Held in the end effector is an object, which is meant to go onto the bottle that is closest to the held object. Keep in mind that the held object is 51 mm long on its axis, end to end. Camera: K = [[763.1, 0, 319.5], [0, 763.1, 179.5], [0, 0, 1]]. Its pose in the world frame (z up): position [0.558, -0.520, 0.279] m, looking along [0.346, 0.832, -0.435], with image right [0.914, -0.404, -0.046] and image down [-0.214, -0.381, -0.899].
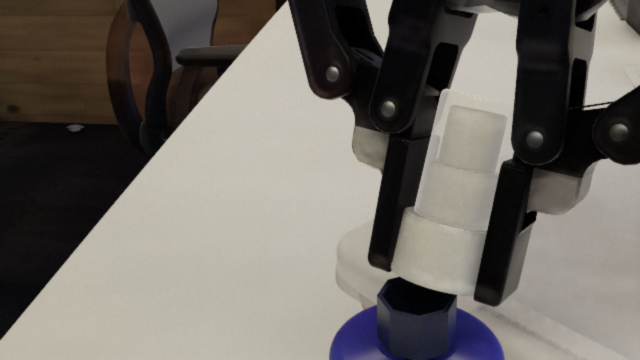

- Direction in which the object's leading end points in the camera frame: [-0.20, 0.97, 0.15]

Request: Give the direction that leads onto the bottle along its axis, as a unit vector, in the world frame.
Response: [0.00, 0.00, -1.00]

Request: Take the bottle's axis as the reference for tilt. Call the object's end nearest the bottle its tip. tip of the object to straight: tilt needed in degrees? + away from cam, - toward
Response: +19°

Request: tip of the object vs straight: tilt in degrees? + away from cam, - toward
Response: -19°

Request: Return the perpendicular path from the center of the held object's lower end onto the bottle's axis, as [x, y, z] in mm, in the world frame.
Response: [-5.5, 3.1, 0.0]
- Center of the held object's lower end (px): (439, 278)
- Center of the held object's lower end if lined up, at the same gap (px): (416, 278)
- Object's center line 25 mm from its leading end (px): (460, 191)
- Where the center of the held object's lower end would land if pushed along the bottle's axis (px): (439, 295)

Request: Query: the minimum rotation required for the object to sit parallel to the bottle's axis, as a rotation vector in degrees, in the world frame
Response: [10, -20, 0]

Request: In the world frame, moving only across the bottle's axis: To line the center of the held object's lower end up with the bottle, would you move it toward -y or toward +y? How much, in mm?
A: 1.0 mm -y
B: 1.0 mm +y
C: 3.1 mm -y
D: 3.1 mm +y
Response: D

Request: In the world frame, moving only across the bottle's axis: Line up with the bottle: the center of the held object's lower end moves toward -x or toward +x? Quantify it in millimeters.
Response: 5.5 mm -x
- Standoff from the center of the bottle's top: 5.4 mm
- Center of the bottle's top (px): (416, 294)
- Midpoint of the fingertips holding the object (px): (441, 279)

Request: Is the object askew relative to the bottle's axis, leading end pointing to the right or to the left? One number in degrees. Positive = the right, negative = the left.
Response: -11

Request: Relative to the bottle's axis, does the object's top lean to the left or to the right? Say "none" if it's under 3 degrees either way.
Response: Right
